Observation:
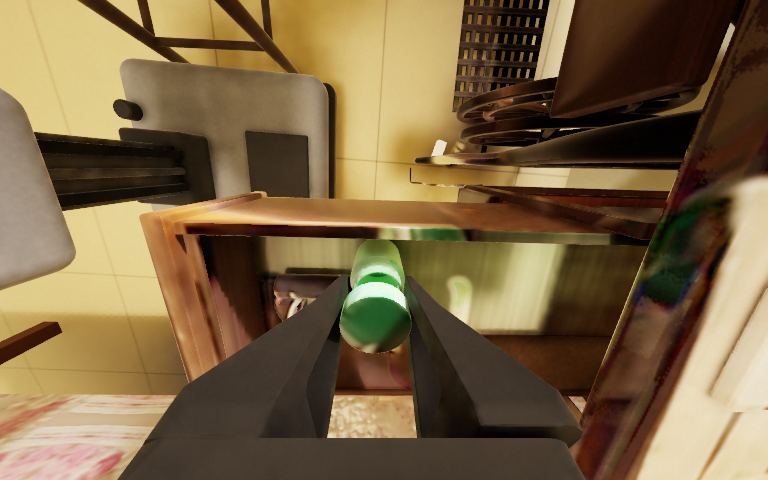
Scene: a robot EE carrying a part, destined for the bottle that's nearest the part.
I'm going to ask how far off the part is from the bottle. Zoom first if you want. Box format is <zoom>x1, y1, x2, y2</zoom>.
<zoom>310, 240, 430, 360</zoom>
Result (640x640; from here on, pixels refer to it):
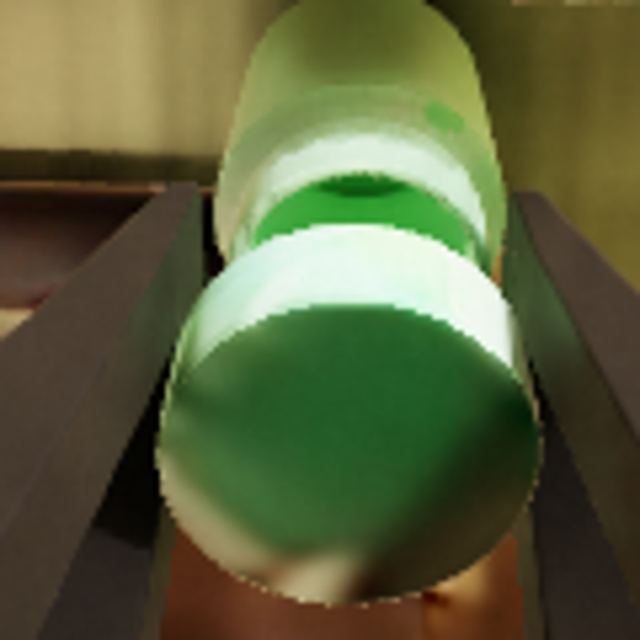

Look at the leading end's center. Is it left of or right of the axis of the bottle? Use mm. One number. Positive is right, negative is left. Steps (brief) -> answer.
Leading end at (351, 371), bottle at (359, 286)
Gap along the axis ≈ 10.2 mm
Pushed straight on, it lands at (352, 304)
Its miss has a component of 6.1 px left
Scale that way ≈ 10.83 px/mm
Offset = 6.1 / 10.83 = 0.6 mm
So: -0.6

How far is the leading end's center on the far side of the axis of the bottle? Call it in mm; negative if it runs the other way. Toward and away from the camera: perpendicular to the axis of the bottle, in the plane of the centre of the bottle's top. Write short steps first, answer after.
Leading end at (351, 371), bottle at (359, 286)
Gap along the axis ≈ 10.2 mm
Pushed straight on, it lands at (352, 304)
Its miss has a component of 19.0 px away from the camera
Scale that way ≈ 9.49 px/mm
Offset = 19.0 / 9.49 = 2.0 mm
So: +2.0

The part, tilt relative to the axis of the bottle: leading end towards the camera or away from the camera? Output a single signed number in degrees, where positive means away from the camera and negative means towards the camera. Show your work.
Leading end at (351, 371)
10 mm back along its center line: (350, 455)
If it were straight, that would be at (349, 449)
The difference has a component of 6.3 px away from the camera
At about 10.88 px/mm, that's 6.3 / 10.88 = 0.6 mm
Its tail end leans asin(0.6 / 10) = 3° that way, so its leading end points towards the camera
So: -3
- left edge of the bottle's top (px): (222, 284)
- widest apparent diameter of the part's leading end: 347 px
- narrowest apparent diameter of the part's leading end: 284 px
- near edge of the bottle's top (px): (361, 162)
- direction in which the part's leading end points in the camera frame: [-0.03, -0.36, 0.93]
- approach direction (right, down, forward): [-0.02, -0.31, 0.95]
